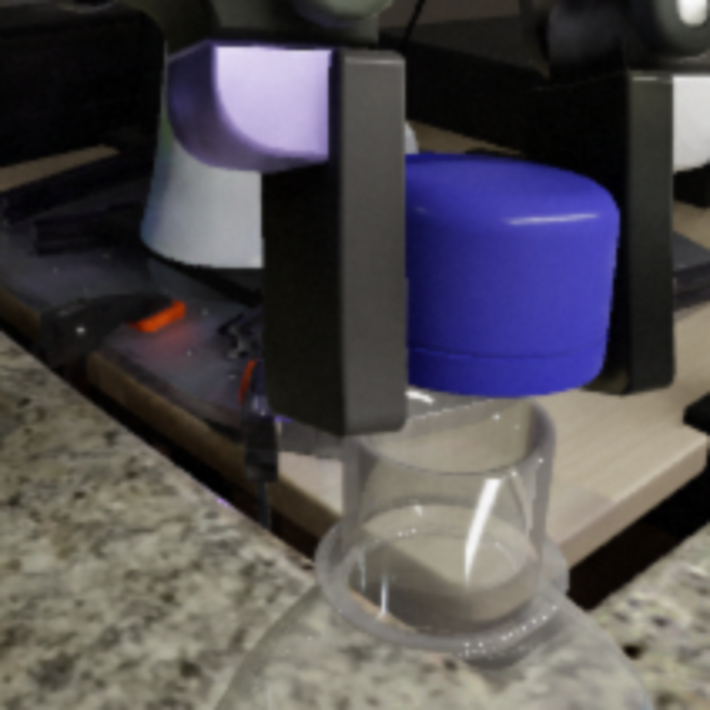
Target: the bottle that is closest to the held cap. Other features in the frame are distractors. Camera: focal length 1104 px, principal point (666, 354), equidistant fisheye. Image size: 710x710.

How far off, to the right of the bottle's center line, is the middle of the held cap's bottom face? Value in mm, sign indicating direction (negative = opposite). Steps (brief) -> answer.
Bottom at (470, 348), bottle at (450, 423)
Gap along the axis ≈ 10.7 mm
Pushed straight on, it lands at (463, 431)
Its miss has a component of 13.4 px to the right
Scale that way ≈ 8.54 px/mm
Offset = 13.4 / 8.54 = 1.6 mm
Answer: 1.6
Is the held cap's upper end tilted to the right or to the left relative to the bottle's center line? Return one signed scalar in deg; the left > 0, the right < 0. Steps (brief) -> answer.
Bottom at (470, 348)
10 mm back along its center line: (479, 261)
If it were straight, that would be at (477, 265)
The difference has a component of 1.9 px to the right
At about 9.19 px/mm, that's 1.9 / 9.19 = 0.2 mm
Its upper end leans asin(0.2 / 10) = 1° that way, so its bottom points to the left
Answer: -1
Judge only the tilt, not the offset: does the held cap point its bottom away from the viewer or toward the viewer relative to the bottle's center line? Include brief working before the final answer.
If it were straight, the held cap would be seen about 64° from end-on
It's seen about 71° from end-on
Its upper end leans 71 - 64 = 7° away from the viewer, so its bottom points toward the viewer
Answer: Toward
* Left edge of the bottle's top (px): (342, 414)
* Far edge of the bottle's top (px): (454, 373)
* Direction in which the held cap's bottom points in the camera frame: [-0.16, 0.94, 0.31]
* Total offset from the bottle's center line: 2.2 mm
